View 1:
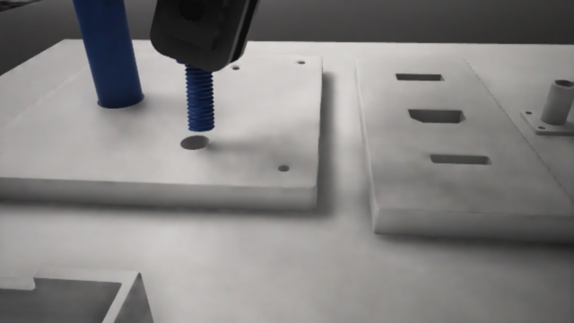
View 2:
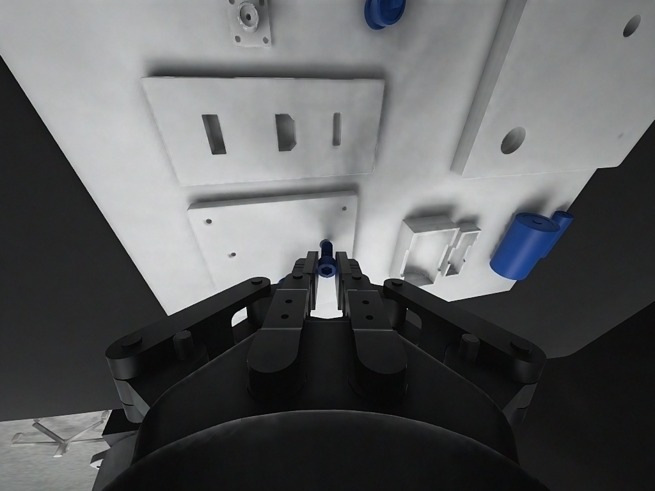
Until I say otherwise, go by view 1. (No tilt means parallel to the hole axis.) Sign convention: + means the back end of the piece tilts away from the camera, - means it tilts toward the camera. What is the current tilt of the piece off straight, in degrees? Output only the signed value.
+12

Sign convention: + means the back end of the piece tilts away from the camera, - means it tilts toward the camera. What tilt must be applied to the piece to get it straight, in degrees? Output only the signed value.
-12

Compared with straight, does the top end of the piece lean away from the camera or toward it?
away

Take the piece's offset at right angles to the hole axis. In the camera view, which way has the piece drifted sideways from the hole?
To the right

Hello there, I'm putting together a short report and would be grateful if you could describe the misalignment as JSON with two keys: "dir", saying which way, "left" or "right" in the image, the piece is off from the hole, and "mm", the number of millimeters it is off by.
{"dir": "right", "mm": 3}

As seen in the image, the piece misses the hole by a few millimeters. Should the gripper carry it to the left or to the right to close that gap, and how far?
To the left, 3 mm

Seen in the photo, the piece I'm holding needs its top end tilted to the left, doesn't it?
Yes

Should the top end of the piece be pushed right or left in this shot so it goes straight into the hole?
Left.
